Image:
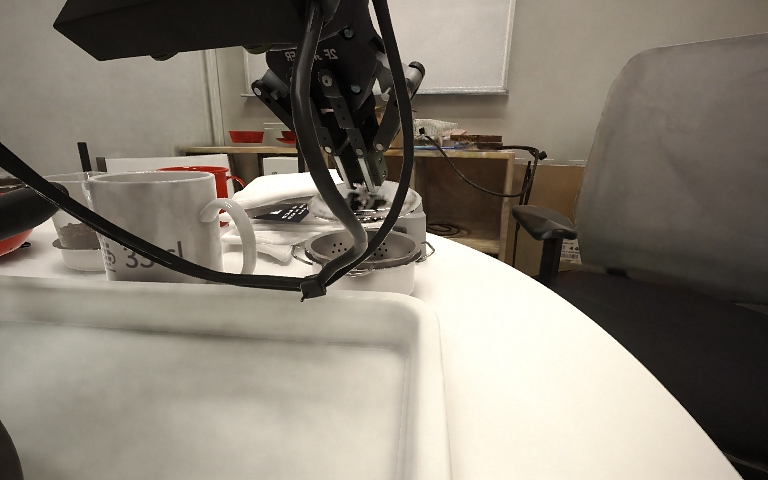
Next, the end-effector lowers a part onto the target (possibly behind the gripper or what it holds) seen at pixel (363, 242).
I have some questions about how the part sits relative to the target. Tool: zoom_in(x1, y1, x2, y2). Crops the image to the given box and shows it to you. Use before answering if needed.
zoom_in(250, 100, 470, 320)
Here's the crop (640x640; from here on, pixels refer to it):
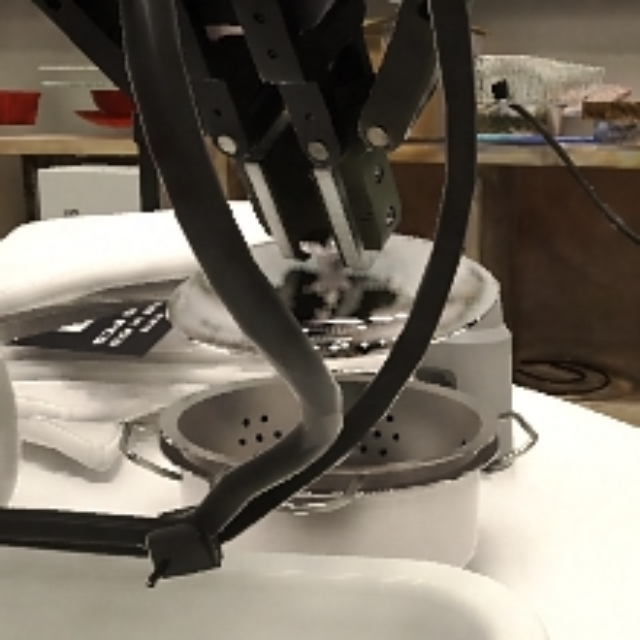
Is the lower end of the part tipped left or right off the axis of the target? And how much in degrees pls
right, 4 degrees
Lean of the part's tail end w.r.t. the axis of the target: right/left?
left
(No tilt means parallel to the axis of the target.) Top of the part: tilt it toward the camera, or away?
Away
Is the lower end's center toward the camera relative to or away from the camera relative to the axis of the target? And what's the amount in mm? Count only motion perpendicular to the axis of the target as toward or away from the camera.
Unclear from this view: probably between 1.0 mm toward and 12.0 mm away. A closer look or another angle would help.
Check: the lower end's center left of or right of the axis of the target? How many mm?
right, 0.6 mm
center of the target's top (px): [330, 415]
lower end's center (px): [333, 295]
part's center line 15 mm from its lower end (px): [330, 246]
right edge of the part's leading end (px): [497, 287]
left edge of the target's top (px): [158, 414]
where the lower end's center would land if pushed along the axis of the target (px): [332, 407]
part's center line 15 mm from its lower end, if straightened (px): [333, 244]
